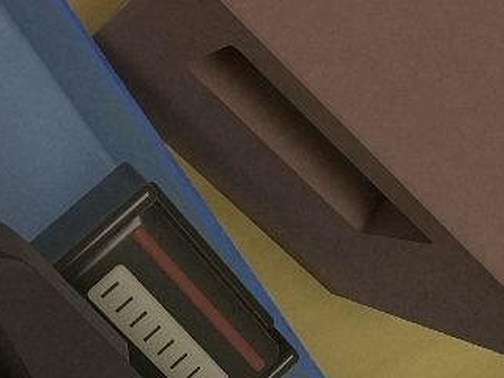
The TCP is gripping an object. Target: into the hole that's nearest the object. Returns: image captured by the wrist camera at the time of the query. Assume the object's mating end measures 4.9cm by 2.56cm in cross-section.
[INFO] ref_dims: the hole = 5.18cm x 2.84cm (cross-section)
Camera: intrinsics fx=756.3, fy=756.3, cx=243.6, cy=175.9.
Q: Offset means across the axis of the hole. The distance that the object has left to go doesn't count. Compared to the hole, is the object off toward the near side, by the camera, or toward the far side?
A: Toward the far side, 17.4 mm.

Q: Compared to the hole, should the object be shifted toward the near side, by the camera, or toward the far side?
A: Toward the near side, 17.4 mm.

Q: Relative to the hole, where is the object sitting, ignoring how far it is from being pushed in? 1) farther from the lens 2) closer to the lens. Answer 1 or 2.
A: 1

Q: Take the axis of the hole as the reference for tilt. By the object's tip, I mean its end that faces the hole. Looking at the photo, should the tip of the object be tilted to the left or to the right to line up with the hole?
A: To the left.

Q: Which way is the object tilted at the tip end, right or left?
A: Right

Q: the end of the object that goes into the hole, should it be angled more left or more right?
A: left

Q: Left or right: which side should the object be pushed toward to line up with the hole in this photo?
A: right

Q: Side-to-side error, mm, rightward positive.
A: -0.8 mm

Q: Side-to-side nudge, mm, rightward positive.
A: 0.8 mm

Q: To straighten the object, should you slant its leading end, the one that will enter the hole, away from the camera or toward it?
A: away

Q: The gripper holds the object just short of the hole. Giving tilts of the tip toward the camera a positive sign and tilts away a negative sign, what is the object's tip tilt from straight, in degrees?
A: +5°

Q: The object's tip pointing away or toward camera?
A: toward
